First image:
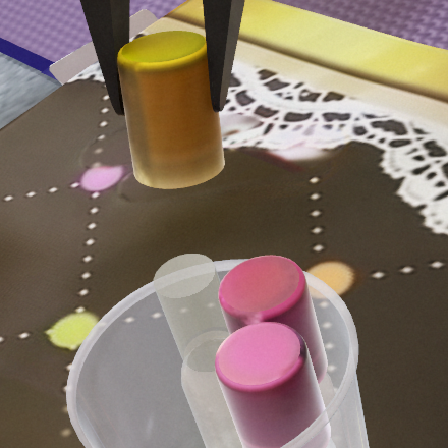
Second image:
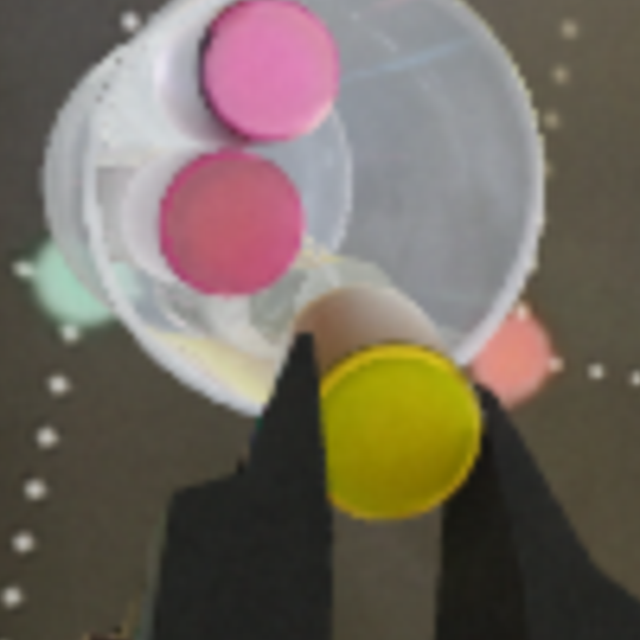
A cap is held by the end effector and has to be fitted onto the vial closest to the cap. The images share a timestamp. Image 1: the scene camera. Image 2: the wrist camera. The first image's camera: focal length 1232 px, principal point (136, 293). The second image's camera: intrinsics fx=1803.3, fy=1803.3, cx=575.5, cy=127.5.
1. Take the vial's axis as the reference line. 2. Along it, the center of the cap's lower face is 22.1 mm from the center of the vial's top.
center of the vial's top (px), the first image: (184, 275)
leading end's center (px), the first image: (179, 167)
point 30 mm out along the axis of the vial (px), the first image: (140, 154)
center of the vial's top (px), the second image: (347, 312)
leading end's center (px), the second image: (358, 364)
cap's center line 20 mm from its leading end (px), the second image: (387, 423)
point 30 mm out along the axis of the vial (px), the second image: (437, 334)
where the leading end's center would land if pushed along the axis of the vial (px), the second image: (299, 345)
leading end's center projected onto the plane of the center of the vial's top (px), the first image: (208, 255)
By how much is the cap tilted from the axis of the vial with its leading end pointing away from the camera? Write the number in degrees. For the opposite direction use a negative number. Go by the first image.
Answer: -9
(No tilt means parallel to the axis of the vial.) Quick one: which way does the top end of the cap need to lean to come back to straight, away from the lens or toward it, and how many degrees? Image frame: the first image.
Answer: Toward the lens, 9°
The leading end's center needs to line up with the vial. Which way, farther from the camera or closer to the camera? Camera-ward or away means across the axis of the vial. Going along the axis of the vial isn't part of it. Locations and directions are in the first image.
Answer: closer
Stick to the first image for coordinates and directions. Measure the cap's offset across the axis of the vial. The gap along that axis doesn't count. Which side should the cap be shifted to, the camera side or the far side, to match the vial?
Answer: The camera side, 3.3 mm.
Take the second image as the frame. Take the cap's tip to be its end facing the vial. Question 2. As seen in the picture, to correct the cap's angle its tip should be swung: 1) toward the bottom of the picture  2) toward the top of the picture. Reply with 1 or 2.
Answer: 1
